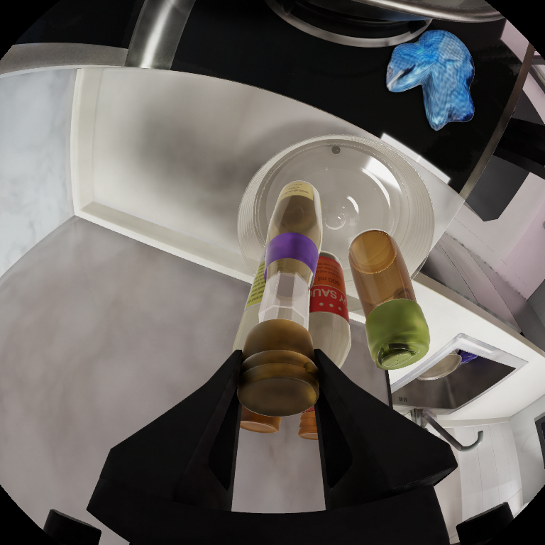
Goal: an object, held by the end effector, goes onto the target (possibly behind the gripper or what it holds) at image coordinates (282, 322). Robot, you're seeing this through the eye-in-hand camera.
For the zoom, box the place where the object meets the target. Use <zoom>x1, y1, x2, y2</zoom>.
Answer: <zoom>180, 260, 370, 450</zoom>
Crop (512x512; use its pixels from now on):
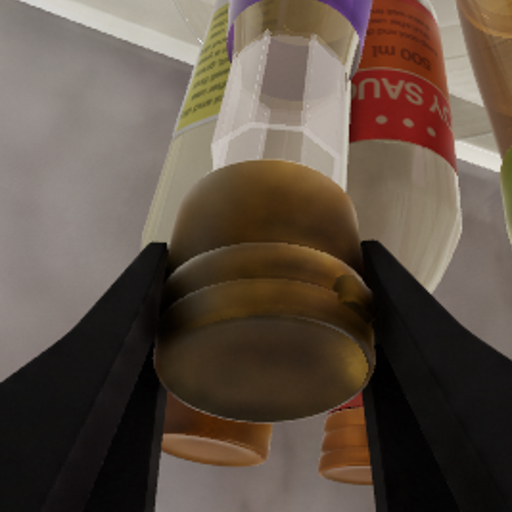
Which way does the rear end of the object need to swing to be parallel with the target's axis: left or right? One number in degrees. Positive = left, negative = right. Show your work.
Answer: Leading end at x=265, y=227
30 mm back along its center line: x=264, y=359
If it were straight, that would be at x=241, y=374
The difference has a component of 20.0 px right
At about 6.44 px/mm, that's 20.0 / 6.44 = 3.1 mm
Its rear end leans asin(3.1 / 30) = 6° that way, so its leading end points left
Answer: +6
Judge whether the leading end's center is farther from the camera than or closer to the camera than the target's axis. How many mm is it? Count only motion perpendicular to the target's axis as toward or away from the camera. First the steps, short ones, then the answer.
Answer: Leading end at x=265, y=227, target at x=275, y=168
Gap along the axis ≈ 17.3 mm
Pushed straight on, it lands at x=276, y=158
Its miss has a component of 10.0 px closer to the camera
Scale that way ≈ 3.13 px/mm
Offset = 10.0 / 3.13 = 3.2 mm
Answer: 3.2 mm closer
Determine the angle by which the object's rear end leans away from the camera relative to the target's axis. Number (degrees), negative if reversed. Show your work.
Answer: If it were straight, the object would be seen about 55° from end-on
It's seen about 44° from end-on
Its rear end leans 55 - 44 = 11° closer to the camera, so its leading end points farther from the camera
Answer: -11
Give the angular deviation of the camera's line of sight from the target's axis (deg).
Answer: 50
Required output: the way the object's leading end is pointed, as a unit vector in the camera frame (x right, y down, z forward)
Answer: [0.02, -0.46, 0.89]
